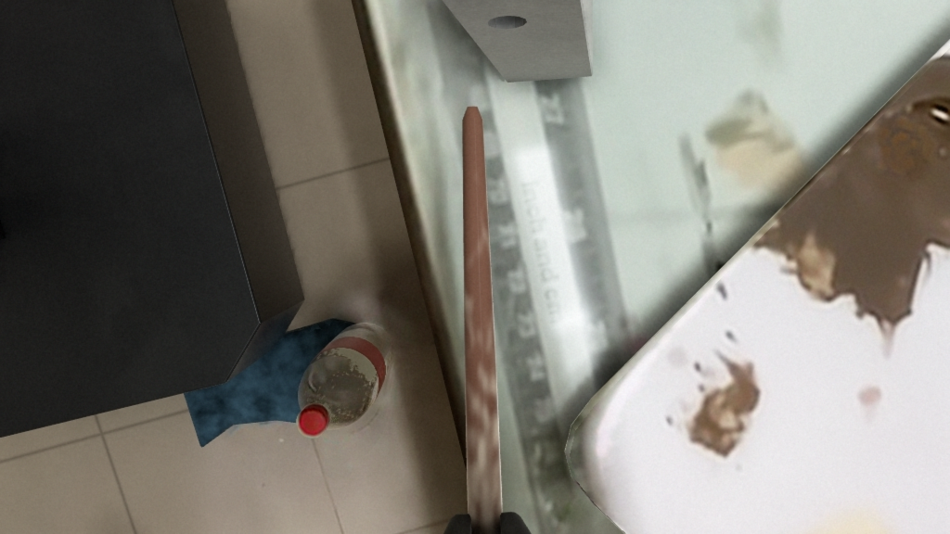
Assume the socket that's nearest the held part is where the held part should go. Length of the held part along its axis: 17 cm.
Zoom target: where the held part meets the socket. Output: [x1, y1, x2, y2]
[280, 0, 690, 410]
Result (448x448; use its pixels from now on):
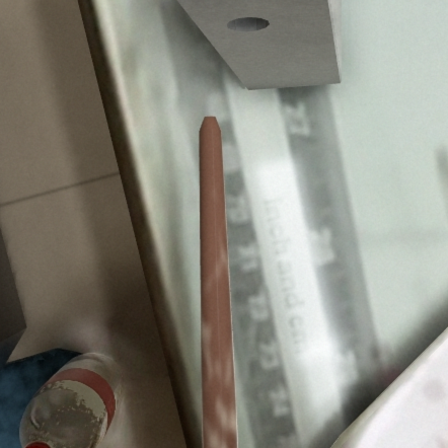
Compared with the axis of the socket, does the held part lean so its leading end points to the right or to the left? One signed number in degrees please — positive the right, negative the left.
0
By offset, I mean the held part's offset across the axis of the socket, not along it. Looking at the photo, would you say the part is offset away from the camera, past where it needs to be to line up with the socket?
Yes
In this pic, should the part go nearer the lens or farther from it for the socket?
Nearer
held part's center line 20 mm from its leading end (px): [214, 259]
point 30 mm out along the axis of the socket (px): [251, 244]
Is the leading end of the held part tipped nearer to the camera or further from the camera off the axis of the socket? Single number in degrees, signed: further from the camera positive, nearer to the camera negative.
-5
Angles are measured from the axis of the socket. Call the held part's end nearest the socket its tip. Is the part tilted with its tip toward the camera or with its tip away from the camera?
It's tilted 5° with its tip toward the camera.
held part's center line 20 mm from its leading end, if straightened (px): [212, 260]
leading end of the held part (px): [209, 116]
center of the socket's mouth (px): [247, 24]
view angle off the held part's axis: 84 deg
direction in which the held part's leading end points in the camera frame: [-0.03, -0.99, -0.17]
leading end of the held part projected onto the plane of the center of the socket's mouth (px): [207, 27]
